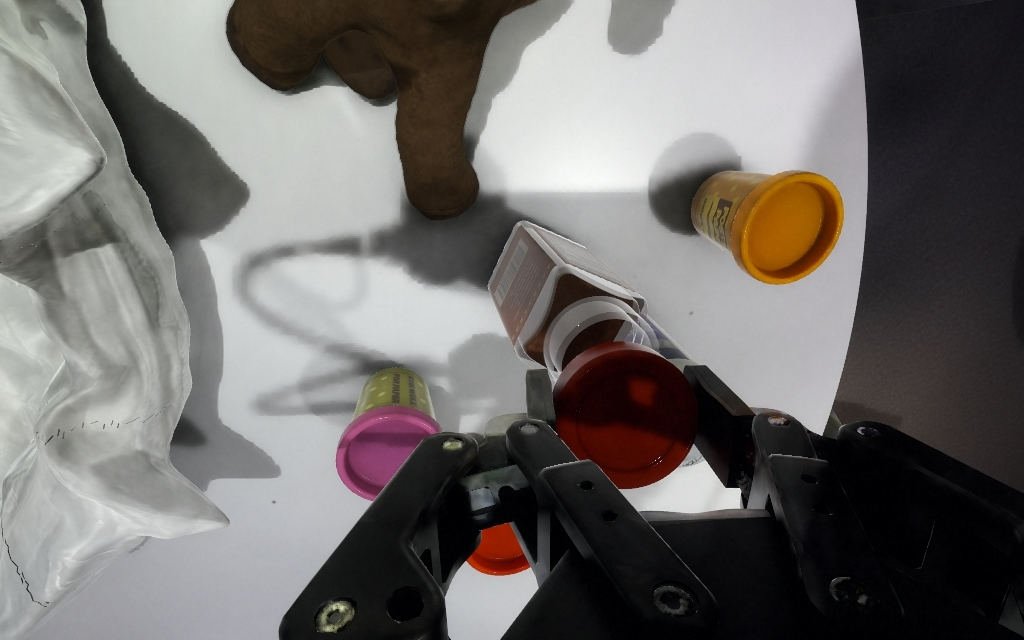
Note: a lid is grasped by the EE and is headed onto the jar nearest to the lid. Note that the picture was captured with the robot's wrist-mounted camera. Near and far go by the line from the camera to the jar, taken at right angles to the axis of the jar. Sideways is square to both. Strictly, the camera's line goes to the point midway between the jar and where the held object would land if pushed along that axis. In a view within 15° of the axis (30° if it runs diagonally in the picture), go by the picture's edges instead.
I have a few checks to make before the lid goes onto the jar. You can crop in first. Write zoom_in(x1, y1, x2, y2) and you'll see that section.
zoom_in(490, 240, 770, 520)
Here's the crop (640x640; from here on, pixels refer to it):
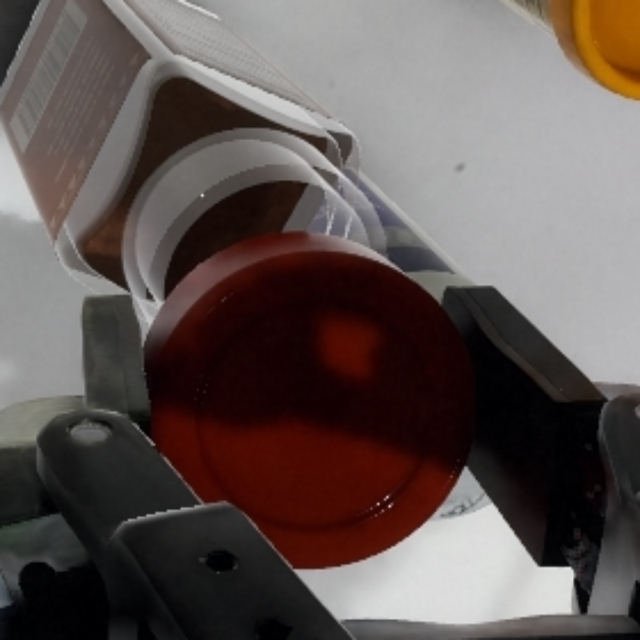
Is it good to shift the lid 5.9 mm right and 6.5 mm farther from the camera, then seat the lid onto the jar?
Not yet. That move goes the wrong way. Swing the lid's tail end 19° farther from the camera, pivoting on its leading end. Move the lid 5.9 mm right and 6.5 mm closer to the camera. Then push it straight on.
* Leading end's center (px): (291, 383)
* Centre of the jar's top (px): (268, 281)
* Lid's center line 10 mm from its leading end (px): (307, 406)
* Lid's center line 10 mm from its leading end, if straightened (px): (319, 424)
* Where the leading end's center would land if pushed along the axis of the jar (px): (256, 331)
